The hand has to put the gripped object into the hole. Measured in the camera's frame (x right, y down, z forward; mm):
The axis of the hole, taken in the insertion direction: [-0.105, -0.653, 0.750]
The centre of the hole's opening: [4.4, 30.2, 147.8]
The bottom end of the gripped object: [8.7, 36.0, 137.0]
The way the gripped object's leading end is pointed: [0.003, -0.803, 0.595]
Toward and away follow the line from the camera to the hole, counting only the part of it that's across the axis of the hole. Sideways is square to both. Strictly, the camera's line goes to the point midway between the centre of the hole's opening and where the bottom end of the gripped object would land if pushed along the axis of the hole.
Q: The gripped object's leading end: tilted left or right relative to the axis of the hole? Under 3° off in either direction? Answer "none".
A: Right
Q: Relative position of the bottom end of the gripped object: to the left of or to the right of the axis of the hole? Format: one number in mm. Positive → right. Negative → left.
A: 3
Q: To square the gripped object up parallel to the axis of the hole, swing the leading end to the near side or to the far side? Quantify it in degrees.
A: Far side, 11.6°
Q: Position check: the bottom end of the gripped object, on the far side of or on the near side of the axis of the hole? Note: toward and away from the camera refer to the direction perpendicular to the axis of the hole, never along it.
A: Near side
